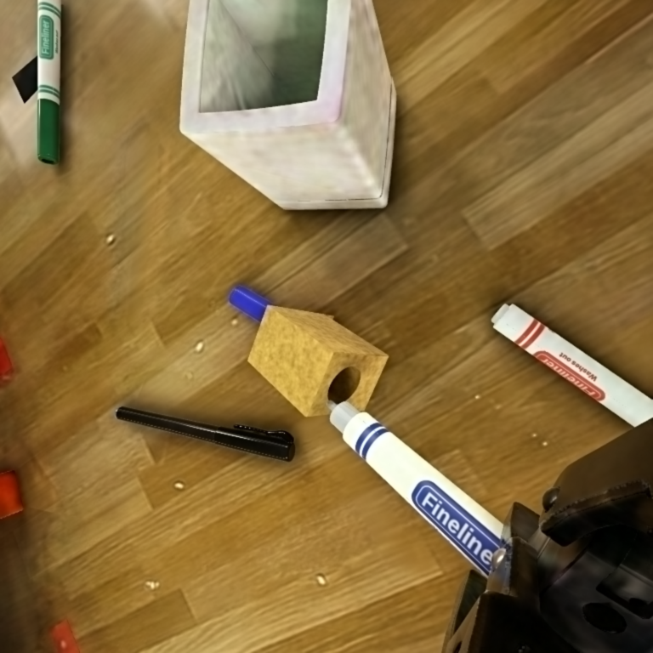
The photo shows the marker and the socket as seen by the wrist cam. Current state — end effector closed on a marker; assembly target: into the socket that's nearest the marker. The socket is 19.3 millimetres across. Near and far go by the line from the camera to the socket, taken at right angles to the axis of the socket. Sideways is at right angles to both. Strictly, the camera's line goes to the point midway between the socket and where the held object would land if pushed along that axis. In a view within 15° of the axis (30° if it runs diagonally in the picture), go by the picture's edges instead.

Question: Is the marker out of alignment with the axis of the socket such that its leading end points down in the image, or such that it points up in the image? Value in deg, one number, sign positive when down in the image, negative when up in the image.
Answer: -1
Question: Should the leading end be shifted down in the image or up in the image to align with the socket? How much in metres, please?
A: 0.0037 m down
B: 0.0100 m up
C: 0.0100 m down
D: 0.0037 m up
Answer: B
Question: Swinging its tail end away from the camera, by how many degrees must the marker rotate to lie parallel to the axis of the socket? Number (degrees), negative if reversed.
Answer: 1
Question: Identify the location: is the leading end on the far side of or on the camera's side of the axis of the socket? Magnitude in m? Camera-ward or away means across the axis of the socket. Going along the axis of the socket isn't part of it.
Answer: Camera's side, 0.0043 m
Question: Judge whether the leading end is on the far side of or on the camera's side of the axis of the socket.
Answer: Camera's side
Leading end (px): (328, 401)
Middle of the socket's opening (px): (344, 385)
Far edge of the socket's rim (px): (353, 393)
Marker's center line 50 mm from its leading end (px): (420, 483)
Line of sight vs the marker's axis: 56 deg
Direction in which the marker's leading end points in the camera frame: [-0.62, -0.42, 0.66]
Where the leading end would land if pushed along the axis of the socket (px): (325, 400)
